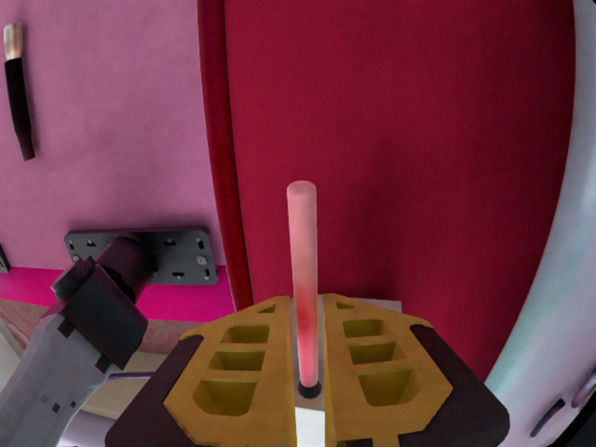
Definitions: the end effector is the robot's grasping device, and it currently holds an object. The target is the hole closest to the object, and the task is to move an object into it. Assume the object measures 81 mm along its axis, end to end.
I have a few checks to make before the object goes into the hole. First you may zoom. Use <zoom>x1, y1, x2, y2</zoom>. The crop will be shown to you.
<zoom>270, 330, 370, 430</zoom>
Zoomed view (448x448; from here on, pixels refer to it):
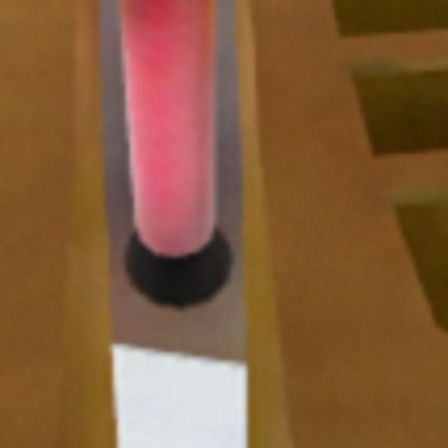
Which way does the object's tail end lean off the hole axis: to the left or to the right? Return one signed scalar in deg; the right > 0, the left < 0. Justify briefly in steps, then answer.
Leading end at (175, 225)
30 mm back along its center line: (167, 12)
If it were straight, that would be at (169, 5)
The difference has a component of 2.4 px to the left
At about 13.56 px/mm, that's 2.4 / 13.56 = 0.2 mm
Its tail end leans asin(0.2 / 30) = 0° that way
Final answer: 0
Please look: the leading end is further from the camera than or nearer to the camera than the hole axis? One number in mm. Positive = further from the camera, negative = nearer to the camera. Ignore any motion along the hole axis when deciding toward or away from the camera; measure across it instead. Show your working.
Leading end at (175, 225), hole at (178, 260)
Gap along the axis ≈ 2.4 mm
Pushed straight in, it lands at (175, 239)
Its miss has a component of 21.2 px further from the camera
Scale that way ≈ 8.9 px/mm
Offset = 21.2 / 8.9 = 2.4 mm
Final answer: 2.4
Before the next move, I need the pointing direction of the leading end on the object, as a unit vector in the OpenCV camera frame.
[0.05, 0.88, 0.47]
